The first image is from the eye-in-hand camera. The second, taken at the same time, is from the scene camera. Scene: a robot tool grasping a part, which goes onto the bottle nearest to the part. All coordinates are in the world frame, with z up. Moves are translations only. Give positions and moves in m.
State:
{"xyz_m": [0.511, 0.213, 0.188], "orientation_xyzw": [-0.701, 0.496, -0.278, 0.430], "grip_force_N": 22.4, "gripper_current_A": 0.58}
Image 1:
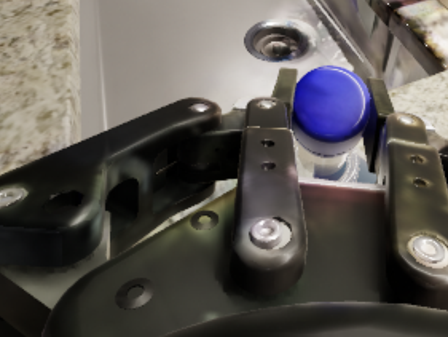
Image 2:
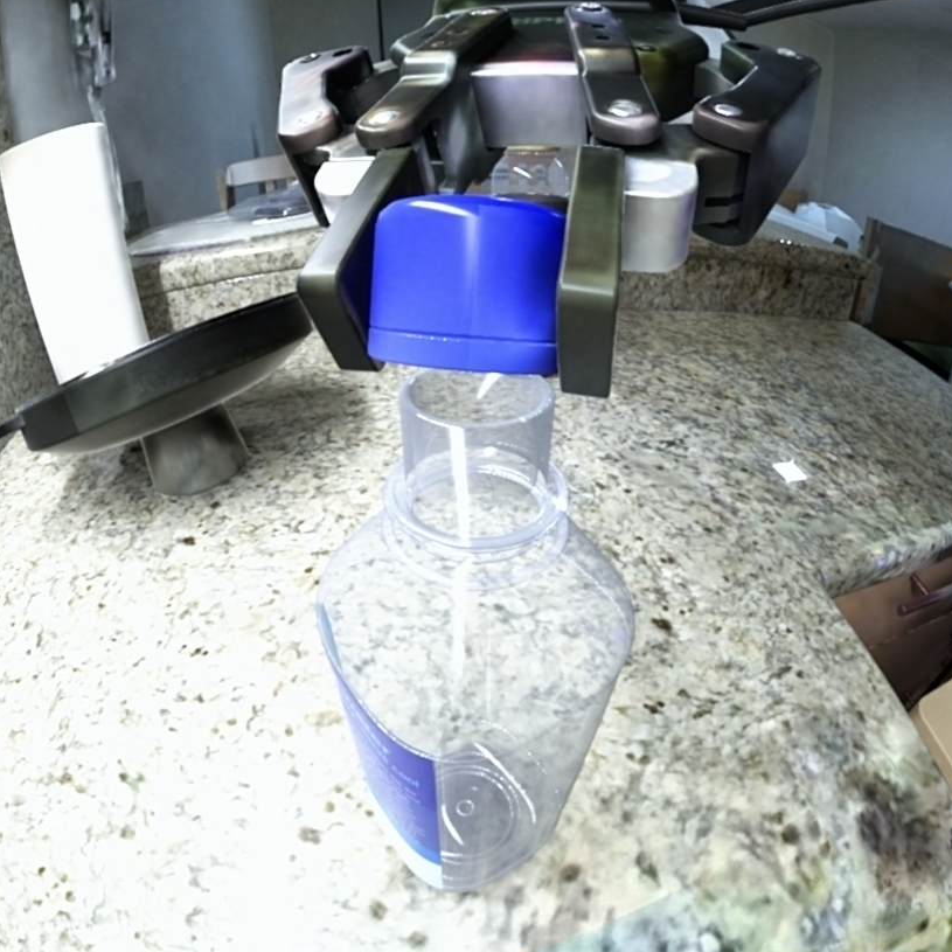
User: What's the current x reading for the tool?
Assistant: 0.511 m

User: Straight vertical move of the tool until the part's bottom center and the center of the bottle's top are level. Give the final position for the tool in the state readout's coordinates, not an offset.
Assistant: [0.511, 0.213, 0.182]

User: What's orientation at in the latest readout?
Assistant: [-0.701, 0.496, -0.278, 0.430]
